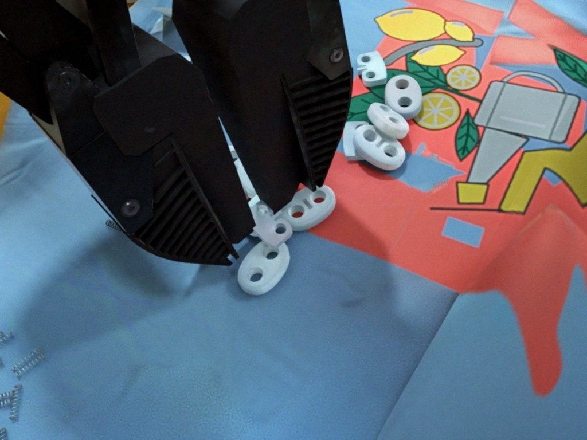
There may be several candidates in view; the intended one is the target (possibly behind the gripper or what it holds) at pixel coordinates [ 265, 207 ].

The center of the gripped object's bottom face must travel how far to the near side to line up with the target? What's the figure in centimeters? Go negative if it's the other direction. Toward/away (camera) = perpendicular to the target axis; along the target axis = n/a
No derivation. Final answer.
-1.0
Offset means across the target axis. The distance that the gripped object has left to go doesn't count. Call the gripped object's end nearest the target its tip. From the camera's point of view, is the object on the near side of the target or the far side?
The near side.
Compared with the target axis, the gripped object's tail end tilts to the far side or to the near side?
near side
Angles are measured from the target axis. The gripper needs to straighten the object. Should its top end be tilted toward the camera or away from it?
away
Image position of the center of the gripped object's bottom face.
(269, 224)
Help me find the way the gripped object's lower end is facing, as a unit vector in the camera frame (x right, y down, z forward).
[0.03, 0.43, 0.90]
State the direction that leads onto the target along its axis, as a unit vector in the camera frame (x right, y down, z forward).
[0.13, 0.50, 0.85]
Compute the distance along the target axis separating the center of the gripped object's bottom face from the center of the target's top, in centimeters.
0.3 cm
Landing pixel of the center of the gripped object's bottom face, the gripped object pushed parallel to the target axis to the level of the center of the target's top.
(270, 228)
